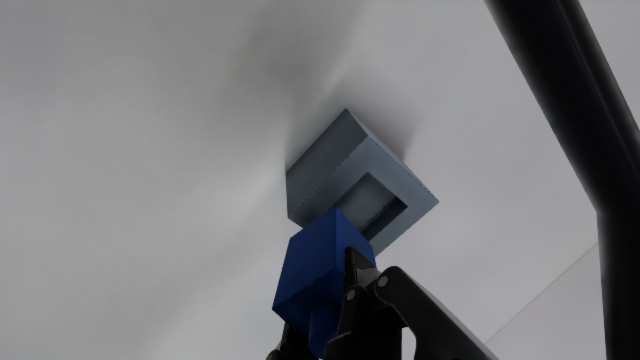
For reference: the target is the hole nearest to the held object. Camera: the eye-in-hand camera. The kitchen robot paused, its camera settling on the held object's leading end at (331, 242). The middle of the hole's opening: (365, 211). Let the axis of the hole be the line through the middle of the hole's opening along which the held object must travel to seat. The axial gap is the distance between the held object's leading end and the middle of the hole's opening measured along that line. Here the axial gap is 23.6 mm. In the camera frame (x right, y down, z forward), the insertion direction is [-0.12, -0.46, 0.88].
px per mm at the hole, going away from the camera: 1.0
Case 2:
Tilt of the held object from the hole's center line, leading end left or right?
right
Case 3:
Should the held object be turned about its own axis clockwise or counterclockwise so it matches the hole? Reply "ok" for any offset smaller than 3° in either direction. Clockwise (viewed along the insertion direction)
counterclockwise
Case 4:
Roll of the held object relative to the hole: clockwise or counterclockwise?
clockwise
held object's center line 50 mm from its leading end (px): (330, 289)
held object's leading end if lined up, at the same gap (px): (374, 228)
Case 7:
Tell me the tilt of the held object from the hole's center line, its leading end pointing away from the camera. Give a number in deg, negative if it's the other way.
9
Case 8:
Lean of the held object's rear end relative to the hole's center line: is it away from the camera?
no
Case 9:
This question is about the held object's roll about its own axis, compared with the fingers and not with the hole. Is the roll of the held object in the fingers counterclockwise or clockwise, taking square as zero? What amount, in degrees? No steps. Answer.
clockwise, 8°
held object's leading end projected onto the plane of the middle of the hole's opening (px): (326, 224)
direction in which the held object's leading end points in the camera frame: [0.05, -0.36, 0.93]
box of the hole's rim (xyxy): [321, 171, 408, 245]
